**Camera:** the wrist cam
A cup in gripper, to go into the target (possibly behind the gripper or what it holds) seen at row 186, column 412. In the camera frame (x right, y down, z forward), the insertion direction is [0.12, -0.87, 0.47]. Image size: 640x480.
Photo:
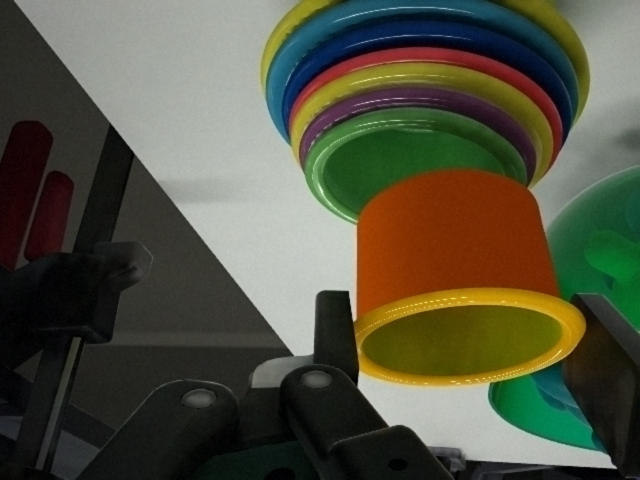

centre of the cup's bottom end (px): [445, 213]
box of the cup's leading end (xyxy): [361, 164, 532, 254]
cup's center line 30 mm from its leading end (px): [459, 331]
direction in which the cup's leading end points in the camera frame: [-0.02, -0.87, 0.50]
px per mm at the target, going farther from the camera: 2.2
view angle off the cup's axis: 59 deg
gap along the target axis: 11.0 mm
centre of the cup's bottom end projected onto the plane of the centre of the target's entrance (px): [447, 174]
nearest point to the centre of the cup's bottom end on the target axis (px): [410, 224]
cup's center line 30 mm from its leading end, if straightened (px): [439, 332]
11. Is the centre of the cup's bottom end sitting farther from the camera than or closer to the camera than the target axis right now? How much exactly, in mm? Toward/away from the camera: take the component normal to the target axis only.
closer, 6.1 mm
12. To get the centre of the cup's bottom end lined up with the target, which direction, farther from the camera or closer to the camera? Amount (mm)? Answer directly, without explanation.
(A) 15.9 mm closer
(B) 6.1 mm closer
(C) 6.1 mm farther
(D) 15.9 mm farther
C
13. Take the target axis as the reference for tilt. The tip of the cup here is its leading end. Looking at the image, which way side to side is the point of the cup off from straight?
Left
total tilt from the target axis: 8 deg
